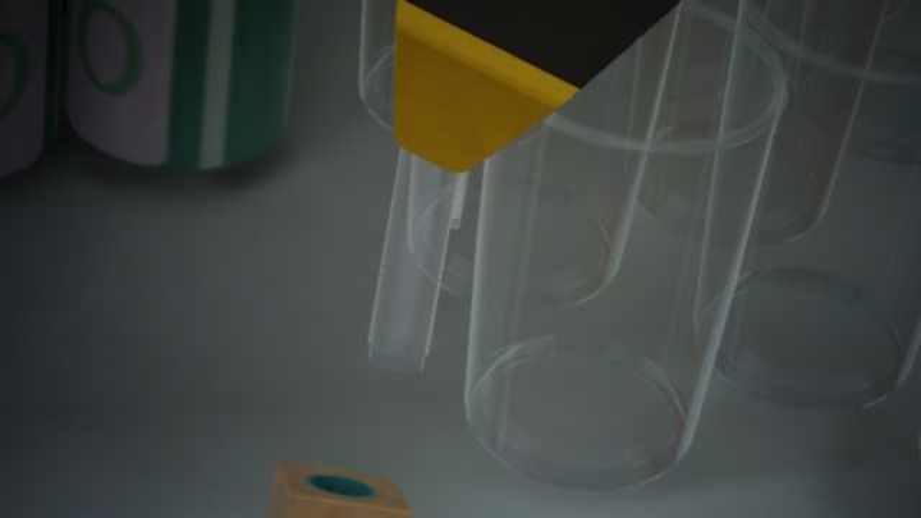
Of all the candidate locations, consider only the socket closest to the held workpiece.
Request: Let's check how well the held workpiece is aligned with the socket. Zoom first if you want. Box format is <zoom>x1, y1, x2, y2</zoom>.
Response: <zoom>120, 18, 620, 518</zoom>
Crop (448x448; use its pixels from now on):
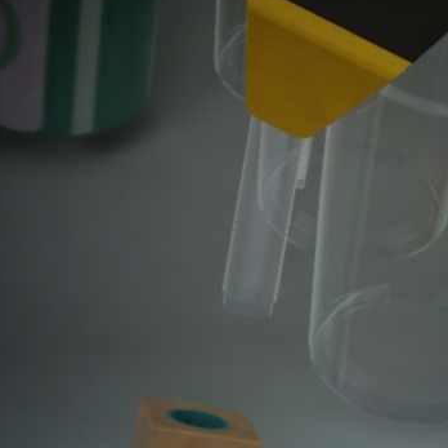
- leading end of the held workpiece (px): [246, 309]
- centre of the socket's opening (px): [198, 419]
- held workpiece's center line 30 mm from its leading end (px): [269, 175]
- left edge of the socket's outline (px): [169, 413]
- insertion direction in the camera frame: [-0.20, 0.96, 0.18]
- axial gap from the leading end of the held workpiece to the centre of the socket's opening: 0.027 m
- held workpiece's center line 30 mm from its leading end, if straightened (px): [274, 174]
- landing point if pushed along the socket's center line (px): [222, 427]
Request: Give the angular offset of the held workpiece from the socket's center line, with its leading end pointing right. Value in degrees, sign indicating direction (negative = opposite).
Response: 2
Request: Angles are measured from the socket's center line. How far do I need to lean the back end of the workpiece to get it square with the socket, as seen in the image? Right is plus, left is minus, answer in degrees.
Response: 2°
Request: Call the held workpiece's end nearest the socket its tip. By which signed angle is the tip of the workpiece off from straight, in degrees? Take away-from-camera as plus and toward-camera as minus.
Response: +4°
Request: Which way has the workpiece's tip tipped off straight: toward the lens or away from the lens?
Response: Away from the lens, by 4°.
